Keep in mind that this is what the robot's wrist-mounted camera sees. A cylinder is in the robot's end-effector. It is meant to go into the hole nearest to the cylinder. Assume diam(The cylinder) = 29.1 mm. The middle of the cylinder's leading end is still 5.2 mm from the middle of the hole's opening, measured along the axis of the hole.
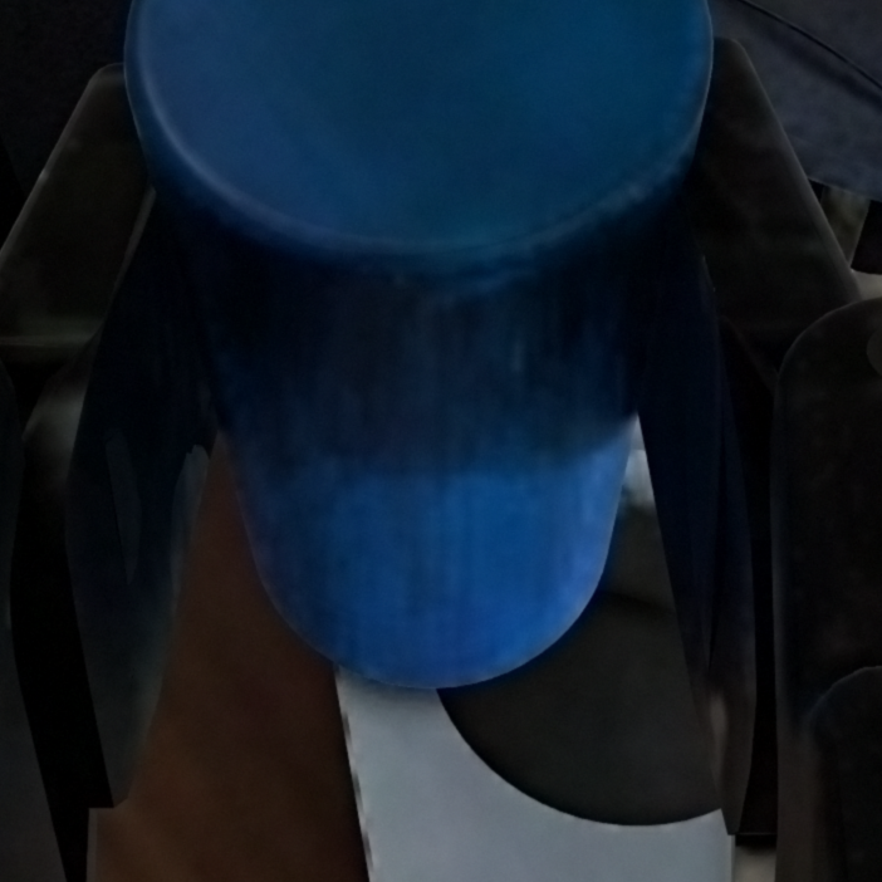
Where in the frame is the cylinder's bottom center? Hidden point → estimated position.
(428, 519)
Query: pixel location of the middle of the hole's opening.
(622, 624)
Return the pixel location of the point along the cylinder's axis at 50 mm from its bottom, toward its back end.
(418, 141)
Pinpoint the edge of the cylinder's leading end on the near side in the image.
(401, 691)
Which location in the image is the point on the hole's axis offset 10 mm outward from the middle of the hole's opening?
(635, 579)
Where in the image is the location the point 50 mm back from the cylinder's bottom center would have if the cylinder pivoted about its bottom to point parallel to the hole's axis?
(422, 146)
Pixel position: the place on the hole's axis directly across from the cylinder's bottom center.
(628, 601)
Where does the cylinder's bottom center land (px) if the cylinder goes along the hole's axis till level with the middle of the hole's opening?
(428, 544)
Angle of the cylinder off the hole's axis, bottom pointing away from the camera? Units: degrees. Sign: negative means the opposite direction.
0
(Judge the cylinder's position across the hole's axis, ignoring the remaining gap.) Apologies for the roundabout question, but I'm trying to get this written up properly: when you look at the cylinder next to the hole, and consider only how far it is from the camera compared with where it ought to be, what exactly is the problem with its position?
It's too far from the camera
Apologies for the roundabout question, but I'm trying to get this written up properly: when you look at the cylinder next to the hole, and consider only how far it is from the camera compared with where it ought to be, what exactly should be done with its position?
Move it closer to the camera
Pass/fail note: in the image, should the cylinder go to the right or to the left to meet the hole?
To the right
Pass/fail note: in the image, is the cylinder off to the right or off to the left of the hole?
Off to the left
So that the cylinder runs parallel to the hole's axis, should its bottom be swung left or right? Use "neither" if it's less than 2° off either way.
neither
